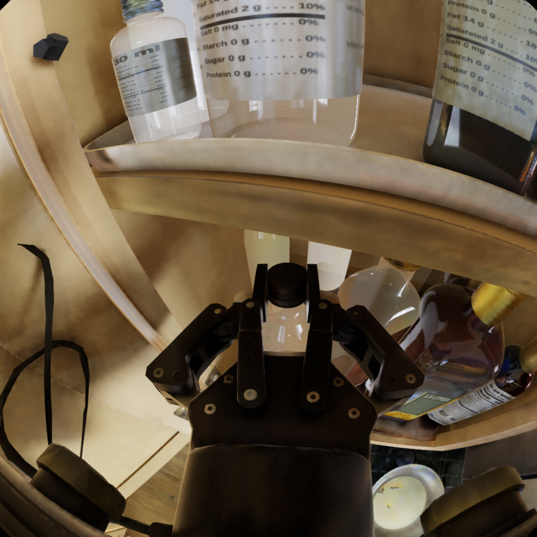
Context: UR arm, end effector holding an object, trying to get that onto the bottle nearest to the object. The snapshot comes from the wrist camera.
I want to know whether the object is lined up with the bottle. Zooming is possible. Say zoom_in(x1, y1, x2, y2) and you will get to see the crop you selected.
zoom_in(240, 250, 340, 350)
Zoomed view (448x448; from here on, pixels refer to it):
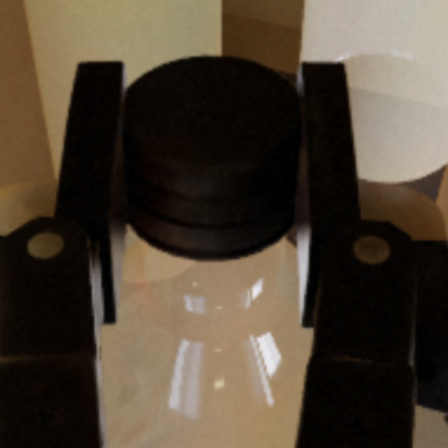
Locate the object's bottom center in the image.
(211, 198)
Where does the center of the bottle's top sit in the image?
(213, 213)
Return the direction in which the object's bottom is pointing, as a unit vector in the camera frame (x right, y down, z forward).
[0.05, 0.81, 0.59]
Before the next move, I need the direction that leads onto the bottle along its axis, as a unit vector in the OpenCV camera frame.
[0.06, 0.65, 0.76]
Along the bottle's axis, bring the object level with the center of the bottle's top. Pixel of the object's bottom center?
(211, 215)
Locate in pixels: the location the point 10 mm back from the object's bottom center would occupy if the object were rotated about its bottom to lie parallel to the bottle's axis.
(211, 161)
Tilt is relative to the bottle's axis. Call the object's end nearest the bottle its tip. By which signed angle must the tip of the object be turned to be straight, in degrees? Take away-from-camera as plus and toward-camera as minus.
+13°
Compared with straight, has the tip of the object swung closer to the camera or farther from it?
closer
